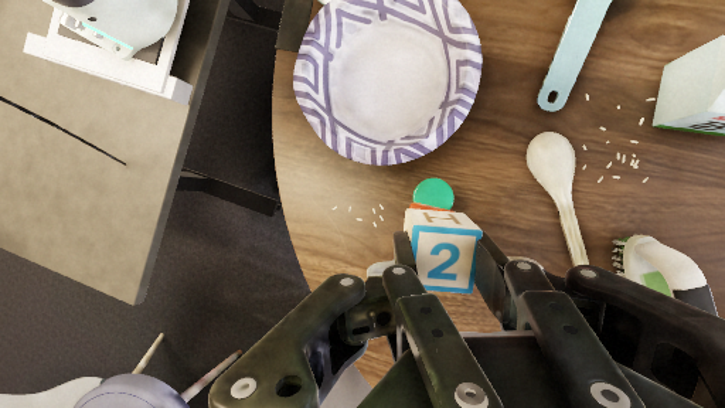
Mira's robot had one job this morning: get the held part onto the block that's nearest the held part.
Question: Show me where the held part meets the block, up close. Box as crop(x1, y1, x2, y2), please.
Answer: crop(360, 150, 510, 300)
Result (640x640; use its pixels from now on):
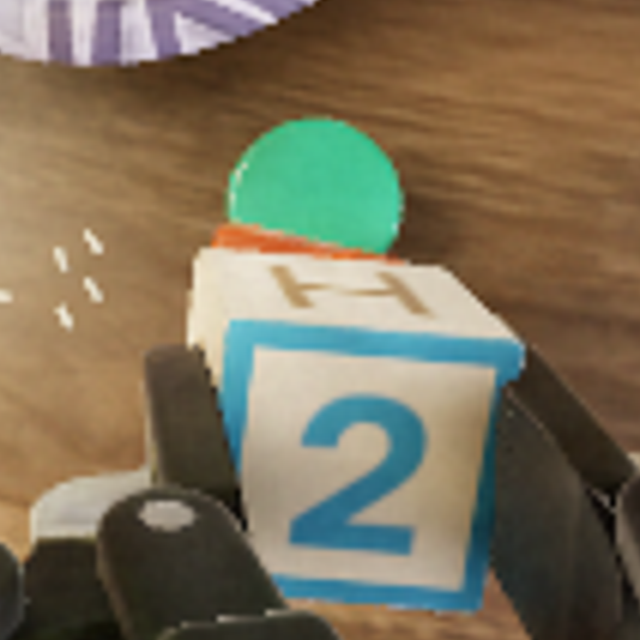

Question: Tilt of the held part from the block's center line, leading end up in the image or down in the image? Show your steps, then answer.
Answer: Leading end at (306, 375)
30 mm back along its center line: (357, 470)
If it were straight, that would be at (316, 409)
The difference has a component of 60.7 px down in the image
At about 9.68 px/mm, that's 60.7 / 9.68 = 6.3 mm
Its tail end leans asin(6.3 / 30) = 12° that way, so its leading end points up in the image
=> up

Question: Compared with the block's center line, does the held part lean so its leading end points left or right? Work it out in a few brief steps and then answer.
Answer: Leading end at (306, 375)
30 mm back along its center line: (357, 470)
If it were straight, that would be at (316, 409)
The difference has a component of 42.3 px right
At about 9.93 px/mm, that's 42.3 / 9.93 = 4.3 mm
Its tail end leans asin(4.3 / 30) = 8° that way, so its leading end points left
=> left

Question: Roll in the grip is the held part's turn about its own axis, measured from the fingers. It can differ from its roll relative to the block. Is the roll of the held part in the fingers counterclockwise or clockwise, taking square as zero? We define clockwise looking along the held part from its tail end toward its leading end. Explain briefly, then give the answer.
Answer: Across its leading end, its midline runs from (182, 365) to (430, 385)
Square in the fingers, that would run from (182, 379) to (431, 371)
So it's rolled about 7° clockwise
=> clockwise

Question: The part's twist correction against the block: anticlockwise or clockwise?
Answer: The twist correction is clockwise.
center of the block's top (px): (303, 361)
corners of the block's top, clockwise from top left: (217, 223), (445, 277), (390, 500), (165, 442)
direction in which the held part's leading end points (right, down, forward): [0.02, -0.23, 0.97]
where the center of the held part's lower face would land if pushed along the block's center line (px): (303, 365)
